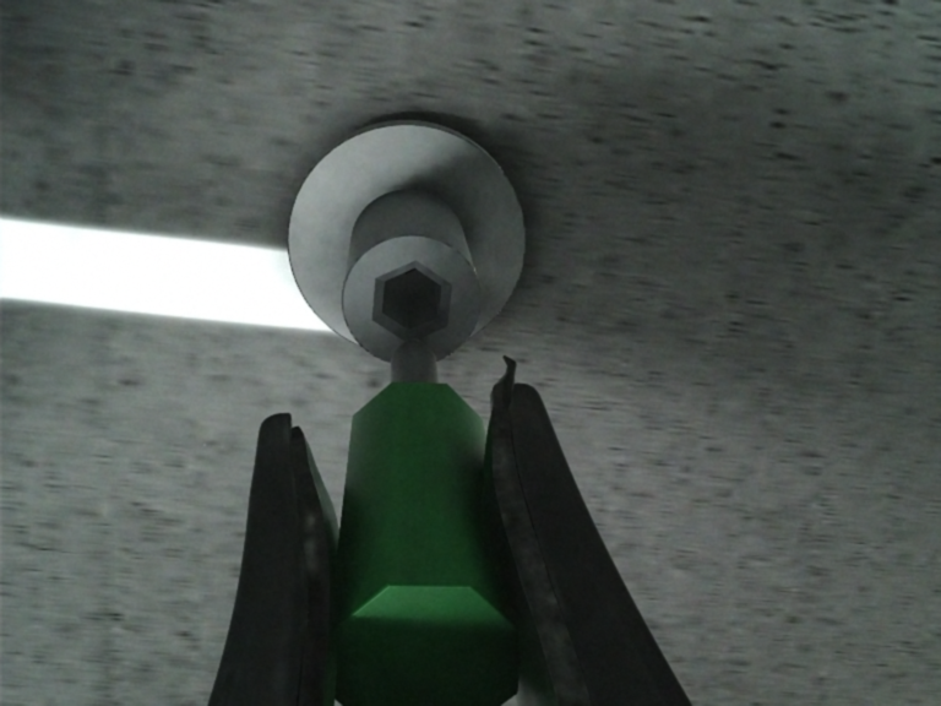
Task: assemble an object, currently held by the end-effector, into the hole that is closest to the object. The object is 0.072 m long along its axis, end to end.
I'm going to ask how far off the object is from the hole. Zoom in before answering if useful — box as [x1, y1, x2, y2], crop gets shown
[250, 200, 510, 460]
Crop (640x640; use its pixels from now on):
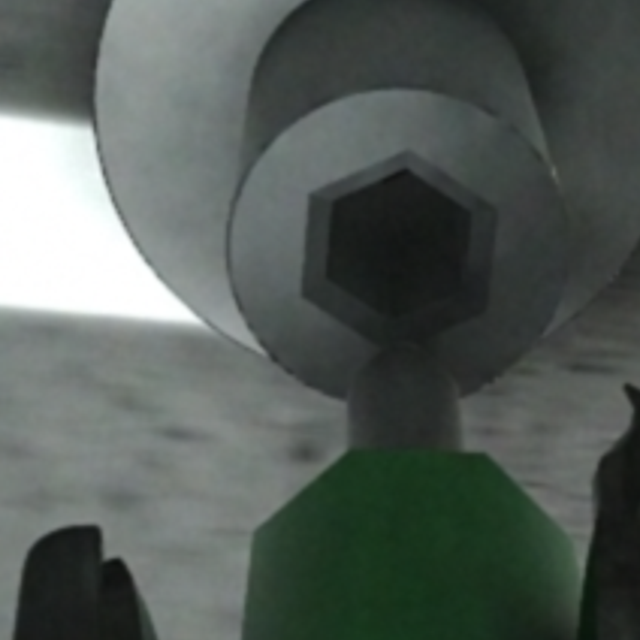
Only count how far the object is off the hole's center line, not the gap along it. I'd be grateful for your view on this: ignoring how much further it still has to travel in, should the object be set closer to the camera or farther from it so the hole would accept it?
closer
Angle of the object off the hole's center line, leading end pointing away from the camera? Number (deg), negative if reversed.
0
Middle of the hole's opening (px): (399, 253)
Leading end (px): (401, 361)
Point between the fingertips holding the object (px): (399, 545)
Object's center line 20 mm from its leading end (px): (407, 492)
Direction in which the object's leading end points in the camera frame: [-0.08, -0.37, 0.93]
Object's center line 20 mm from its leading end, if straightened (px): (410, 493)
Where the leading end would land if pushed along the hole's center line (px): (401, 357)
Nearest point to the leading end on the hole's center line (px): (399, 258)
